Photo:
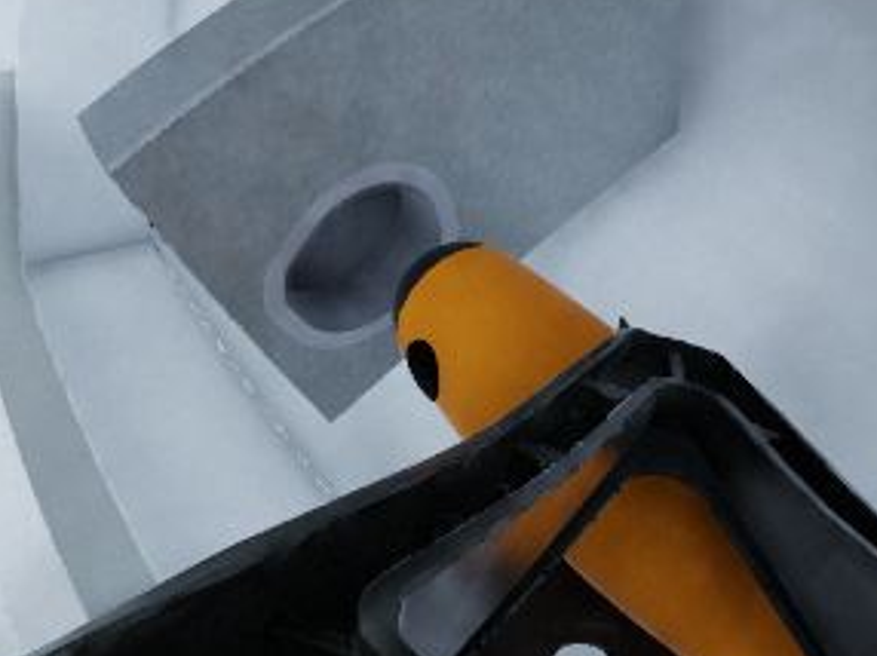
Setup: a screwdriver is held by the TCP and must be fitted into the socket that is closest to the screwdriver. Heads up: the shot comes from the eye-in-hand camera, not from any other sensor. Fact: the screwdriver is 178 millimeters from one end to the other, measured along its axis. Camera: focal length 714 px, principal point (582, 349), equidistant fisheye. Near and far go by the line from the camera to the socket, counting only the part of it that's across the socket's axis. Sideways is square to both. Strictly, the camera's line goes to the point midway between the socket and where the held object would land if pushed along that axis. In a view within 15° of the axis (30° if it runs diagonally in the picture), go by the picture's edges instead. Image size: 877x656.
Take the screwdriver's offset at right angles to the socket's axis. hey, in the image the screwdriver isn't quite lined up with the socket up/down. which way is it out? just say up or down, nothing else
up

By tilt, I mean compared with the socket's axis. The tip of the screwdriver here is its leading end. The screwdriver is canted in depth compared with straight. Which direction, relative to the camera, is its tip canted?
Away from the camera

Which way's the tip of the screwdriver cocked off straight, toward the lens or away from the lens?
Away

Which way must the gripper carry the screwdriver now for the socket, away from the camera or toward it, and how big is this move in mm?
Toward the camera, 4 mm.
